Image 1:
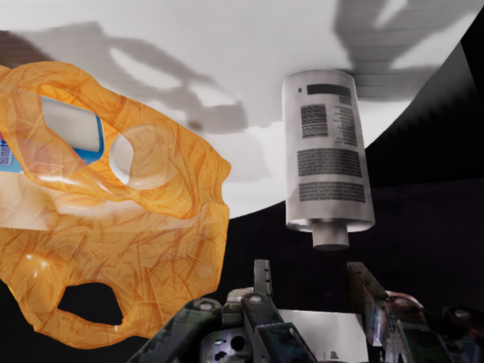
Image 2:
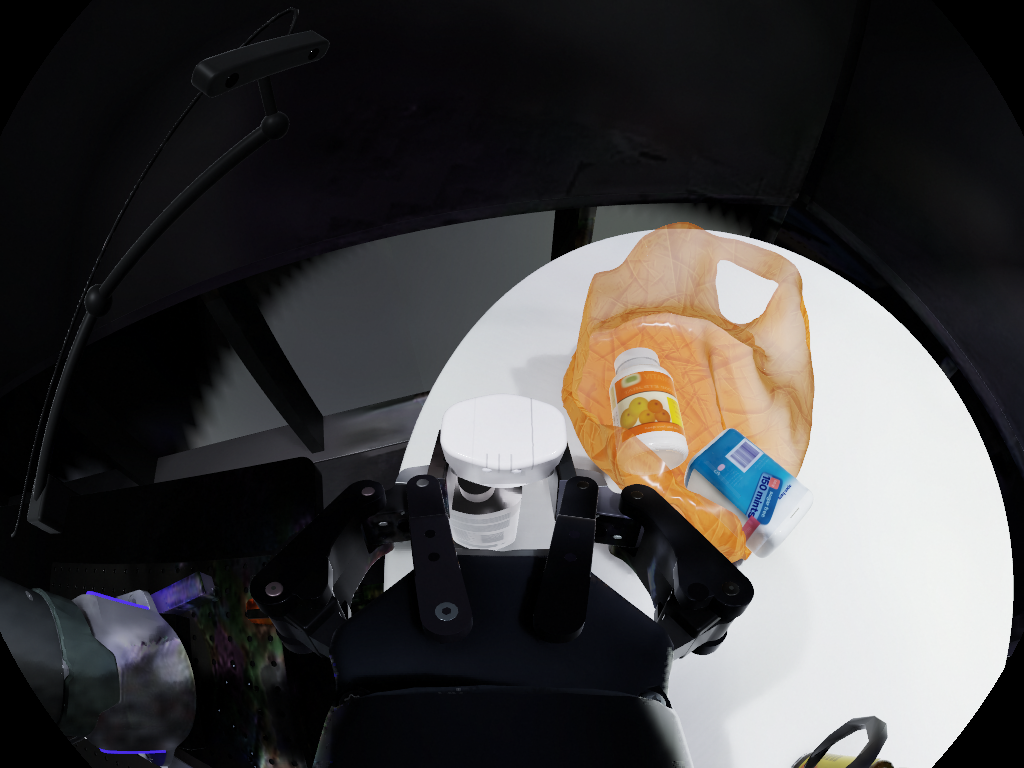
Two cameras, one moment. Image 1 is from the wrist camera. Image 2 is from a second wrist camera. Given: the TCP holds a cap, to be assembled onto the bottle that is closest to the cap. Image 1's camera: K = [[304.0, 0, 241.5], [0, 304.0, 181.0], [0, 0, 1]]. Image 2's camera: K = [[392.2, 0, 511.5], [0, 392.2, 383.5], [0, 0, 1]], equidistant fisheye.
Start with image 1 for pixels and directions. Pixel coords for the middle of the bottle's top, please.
x=331, y=247

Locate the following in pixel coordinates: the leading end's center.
x=311, y=311

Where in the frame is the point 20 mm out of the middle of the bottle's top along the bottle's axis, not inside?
x=334, y=288

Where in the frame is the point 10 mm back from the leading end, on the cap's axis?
x=312, y=335

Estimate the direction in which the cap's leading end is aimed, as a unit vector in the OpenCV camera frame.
[0.05, -0.91, 0.42]

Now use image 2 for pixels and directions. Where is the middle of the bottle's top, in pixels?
x=476, y=477

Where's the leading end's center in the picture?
x=502, y=452

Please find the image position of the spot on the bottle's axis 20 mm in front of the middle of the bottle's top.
x=473, y=459

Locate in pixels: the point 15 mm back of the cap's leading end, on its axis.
x=503, y=435

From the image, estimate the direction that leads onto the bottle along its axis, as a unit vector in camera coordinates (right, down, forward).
[-0.03, 0.58, 0.81]

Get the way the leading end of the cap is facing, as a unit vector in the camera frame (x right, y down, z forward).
[-0.05, 0.56, 0.83]

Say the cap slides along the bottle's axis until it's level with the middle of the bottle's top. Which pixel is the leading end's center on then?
x=502, y=480

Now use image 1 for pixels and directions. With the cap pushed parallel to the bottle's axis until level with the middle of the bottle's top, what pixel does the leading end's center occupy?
x=307, y=246

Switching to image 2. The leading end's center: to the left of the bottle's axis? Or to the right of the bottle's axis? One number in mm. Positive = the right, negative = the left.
+12

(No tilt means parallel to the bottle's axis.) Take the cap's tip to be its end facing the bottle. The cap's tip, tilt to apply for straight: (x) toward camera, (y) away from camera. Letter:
x

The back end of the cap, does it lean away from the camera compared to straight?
No

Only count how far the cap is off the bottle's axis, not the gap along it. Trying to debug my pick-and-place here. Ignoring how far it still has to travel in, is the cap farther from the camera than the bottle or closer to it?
Closer

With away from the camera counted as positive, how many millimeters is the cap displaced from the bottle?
-3 mm
